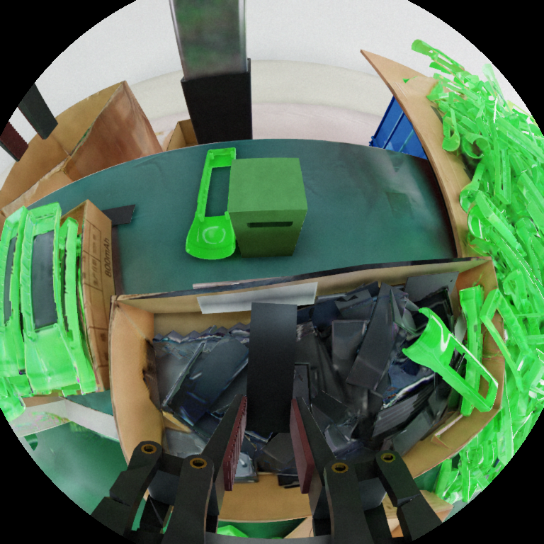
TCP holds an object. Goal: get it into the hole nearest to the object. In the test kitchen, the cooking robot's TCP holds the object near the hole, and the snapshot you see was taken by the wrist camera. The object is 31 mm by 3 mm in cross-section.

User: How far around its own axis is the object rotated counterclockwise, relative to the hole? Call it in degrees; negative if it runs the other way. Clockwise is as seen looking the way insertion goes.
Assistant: 2

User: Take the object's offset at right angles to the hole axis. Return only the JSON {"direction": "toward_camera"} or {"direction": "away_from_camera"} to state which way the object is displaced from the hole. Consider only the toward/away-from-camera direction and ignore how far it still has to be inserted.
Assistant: {"direction": "toward_camera"}

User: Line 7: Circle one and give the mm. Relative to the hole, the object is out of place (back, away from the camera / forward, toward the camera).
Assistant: Forward, toward the camera, 3 mm

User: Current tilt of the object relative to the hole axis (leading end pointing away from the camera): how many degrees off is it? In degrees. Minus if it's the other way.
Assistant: -1
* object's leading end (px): (274, 303)
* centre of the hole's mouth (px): (269, 224)
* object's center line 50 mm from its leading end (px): (270, 376)
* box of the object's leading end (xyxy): [251, 302, 297, 305]
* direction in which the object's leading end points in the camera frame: [0.05, -0.96, 0.27]
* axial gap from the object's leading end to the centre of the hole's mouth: 63 mm
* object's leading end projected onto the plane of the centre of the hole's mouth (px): (269, 222)
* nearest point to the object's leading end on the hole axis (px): (274, 304)
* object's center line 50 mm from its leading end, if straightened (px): (278, 376)
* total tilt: 6°
